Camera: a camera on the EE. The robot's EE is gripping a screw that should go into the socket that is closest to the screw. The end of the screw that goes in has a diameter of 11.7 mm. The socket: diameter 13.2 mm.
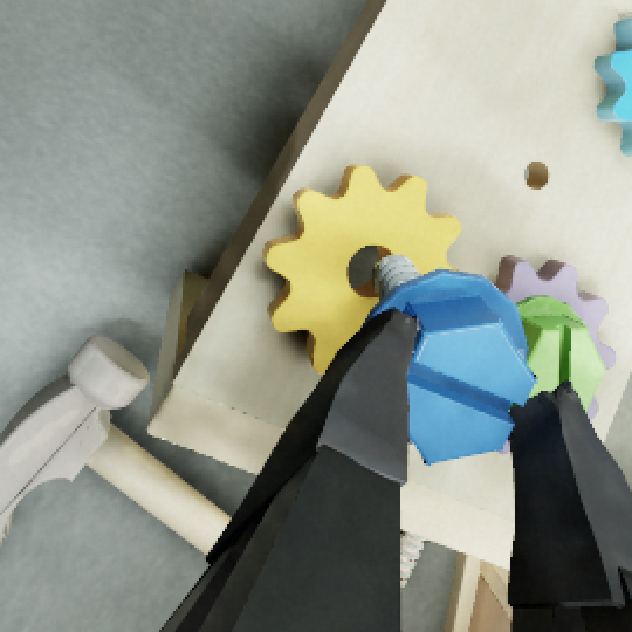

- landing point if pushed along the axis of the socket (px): [389, 273]
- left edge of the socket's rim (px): [346, 273]
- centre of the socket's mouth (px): [372, 271]
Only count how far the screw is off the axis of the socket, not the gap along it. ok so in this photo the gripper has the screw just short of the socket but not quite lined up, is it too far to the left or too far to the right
too far to the right
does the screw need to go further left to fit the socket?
yes
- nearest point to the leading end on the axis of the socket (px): [374, 272]
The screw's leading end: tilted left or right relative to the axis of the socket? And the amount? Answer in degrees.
right, 5 degrees
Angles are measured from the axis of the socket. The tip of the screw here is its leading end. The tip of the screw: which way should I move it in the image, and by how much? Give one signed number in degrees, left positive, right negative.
5°
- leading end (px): [391, 275]
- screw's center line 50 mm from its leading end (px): [451, 374]
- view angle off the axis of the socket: 20 degrees
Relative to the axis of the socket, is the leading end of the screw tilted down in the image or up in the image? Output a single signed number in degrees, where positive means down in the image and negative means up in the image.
-8
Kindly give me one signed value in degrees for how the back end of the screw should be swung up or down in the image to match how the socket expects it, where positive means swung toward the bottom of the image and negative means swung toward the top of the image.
-8°
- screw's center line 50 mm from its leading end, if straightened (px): [477, 331]
